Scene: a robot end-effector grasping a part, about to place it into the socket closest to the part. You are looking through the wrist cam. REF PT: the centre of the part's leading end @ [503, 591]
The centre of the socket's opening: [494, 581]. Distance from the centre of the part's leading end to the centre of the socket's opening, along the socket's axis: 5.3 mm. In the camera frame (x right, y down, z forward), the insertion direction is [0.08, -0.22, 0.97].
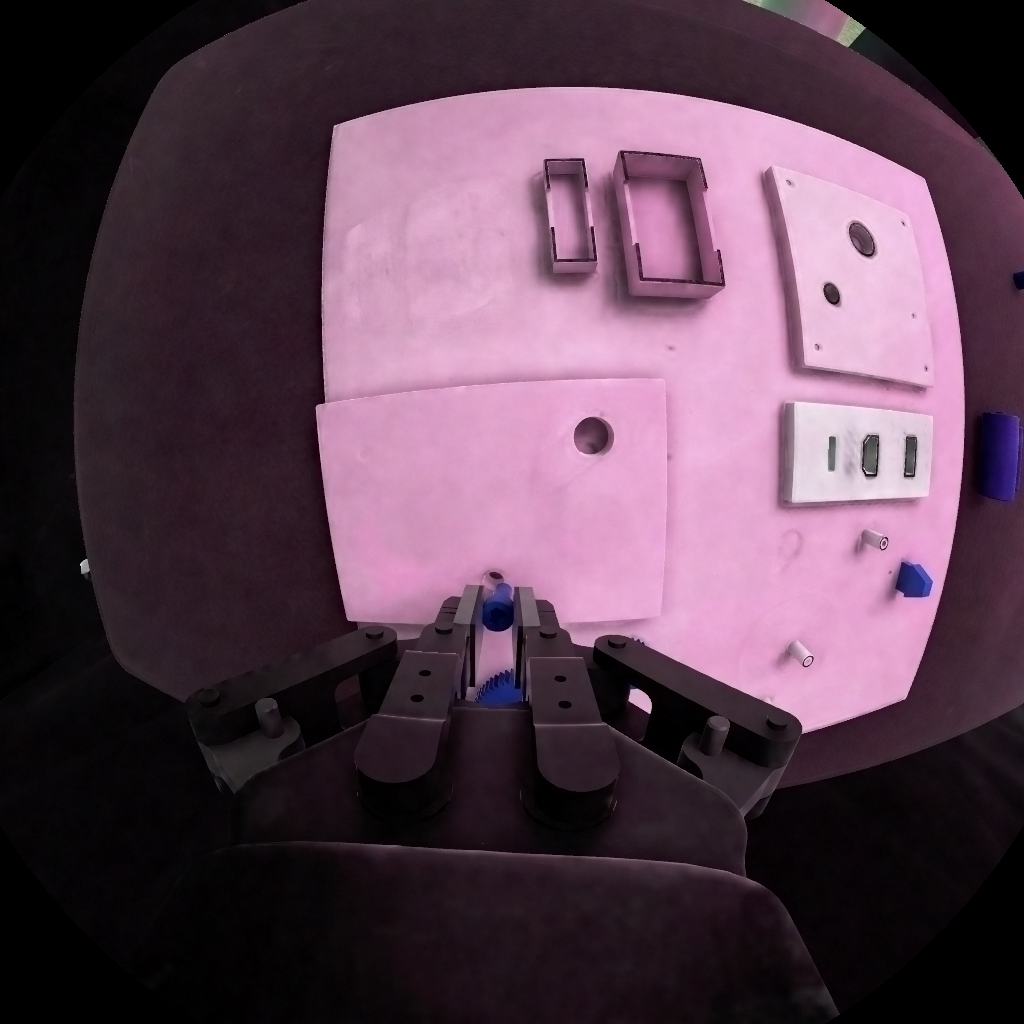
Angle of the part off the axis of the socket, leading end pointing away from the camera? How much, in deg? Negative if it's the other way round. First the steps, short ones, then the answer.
If it were straight, the part would be seen about 25° from end-on
It's seen about 21° from end-on
Its tail end leans 25 - 21 = 4° towards the camera, so its leading end points away from the camera
Final answer: 4
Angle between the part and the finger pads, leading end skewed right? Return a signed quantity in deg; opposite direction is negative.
4
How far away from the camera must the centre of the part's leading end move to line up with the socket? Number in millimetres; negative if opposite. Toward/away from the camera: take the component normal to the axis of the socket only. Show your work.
Leading end at [503, 591], socket at [494, 581]
Gap along the axis ≈ 5.3 mm
Pushed straight in, it lands at [504, 586]
Its miss has a component of 2.1 px away from the camera
Scale that way ≈ 2.11 px/mm
Offset = 2.1 / 2.11 = 1.0 mm
Final answer: -1.0
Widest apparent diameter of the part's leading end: 19 px
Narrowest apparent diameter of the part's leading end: 17 px
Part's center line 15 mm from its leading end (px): [500, 604]
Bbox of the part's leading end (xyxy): [494, 582, 512, 599]
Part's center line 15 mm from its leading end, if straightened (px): [499, 606]
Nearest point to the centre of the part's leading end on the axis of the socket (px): [492, 586]
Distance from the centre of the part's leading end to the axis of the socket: 5.1 mm
